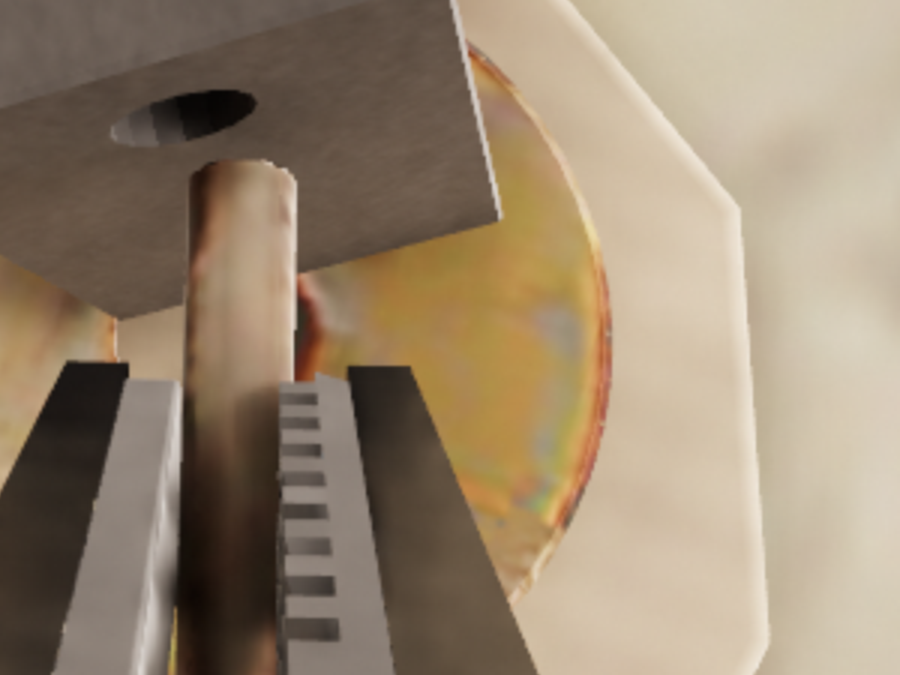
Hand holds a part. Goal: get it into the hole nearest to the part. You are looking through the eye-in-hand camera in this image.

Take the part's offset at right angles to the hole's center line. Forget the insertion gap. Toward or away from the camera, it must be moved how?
Toward the camera

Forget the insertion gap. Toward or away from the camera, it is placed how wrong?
Too far away from the camera

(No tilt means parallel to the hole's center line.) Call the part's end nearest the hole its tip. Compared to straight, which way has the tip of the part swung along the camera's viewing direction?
Away from the camera

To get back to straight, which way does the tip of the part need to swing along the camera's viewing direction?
Toward the camera

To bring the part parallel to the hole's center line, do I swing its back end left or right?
Right

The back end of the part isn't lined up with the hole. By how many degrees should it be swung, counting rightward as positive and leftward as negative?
+13°
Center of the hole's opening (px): (183, 119)
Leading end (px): (241, 178)
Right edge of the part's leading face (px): (295, 177)
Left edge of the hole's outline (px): (109, 136)
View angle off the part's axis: 66 deg
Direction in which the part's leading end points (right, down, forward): [0.02, -0.97, 0.25]
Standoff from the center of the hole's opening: 3.4 mm
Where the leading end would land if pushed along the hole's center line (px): (229, 124)
